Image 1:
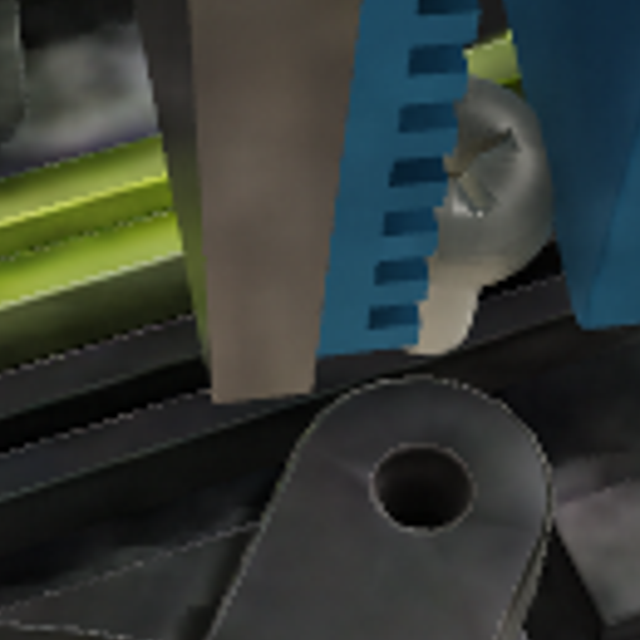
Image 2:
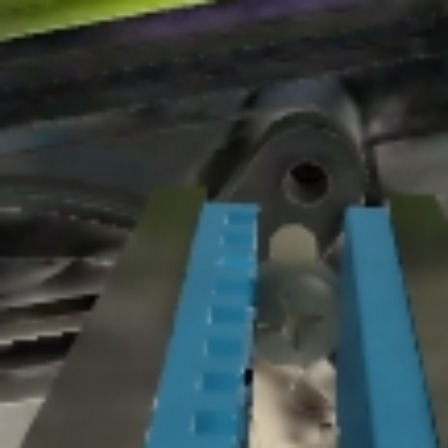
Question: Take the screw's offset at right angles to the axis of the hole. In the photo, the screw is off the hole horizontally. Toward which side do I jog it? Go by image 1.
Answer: The right side

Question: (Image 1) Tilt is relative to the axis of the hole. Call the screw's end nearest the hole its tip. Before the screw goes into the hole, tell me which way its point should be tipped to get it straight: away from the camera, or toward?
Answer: Toward

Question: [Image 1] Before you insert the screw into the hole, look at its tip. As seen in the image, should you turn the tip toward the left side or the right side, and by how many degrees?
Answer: The right side, 1.9 degrees

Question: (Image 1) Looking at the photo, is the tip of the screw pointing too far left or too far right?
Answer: It's pointing too far left.

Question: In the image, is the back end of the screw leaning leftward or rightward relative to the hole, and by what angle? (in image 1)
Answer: Rightward, 1.9°

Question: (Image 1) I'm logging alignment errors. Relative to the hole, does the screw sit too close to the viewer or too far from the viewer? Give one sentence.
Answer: It sits too close to the viewer.
